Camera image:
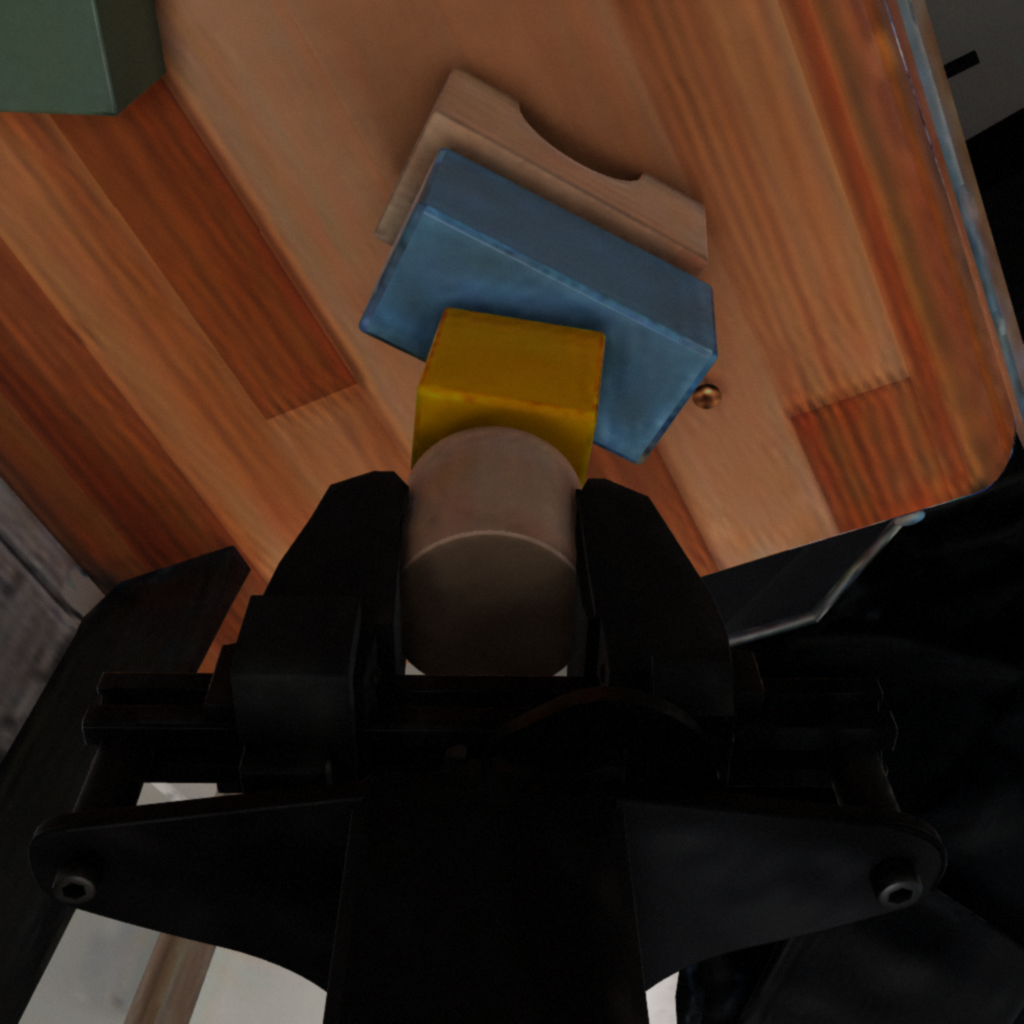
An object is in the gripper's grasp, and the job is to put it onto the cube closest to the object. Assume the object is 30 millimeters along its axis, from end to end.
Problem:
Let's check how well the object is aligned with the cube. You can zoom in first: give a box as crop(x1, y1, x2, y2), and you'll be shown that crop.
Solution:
crop(360, 260, 710, 610)
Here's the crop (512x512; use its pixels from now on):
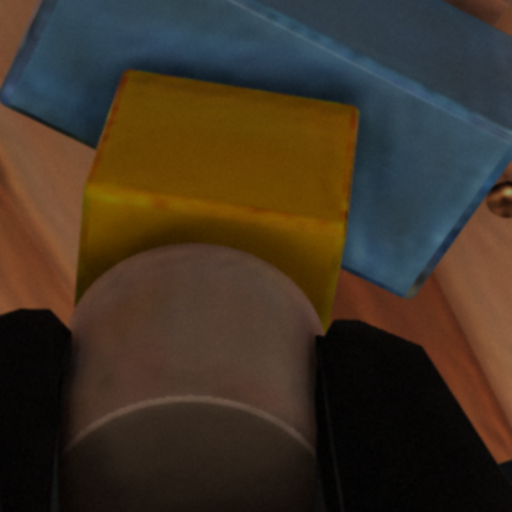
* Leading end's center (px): (194,354)
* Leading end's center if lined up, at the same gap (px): (192,353)
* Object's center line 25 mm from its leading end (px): (193,491)

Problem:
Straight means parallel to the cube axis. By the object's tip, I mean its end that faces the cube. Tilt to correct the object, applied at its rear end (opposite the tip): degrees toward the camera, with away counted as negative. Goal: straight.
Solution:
-5°

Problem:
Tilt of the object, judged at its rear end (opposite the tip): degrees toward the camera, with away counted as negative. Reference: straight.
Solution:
5°

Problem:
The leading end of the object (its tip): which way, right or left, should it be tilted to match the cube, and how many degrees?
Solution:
Right, 6°

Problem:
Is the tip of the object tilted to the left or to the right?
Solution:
The tip is tilted to the left.
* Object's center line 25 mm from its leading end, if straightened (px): (164,503)
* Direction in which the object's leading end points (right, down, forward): [-0.01, -0.55, 0.84]
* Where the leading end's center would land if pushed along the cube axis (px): (203,312)
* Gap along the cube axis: 8.1 mm
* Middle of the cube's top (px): (200,311)
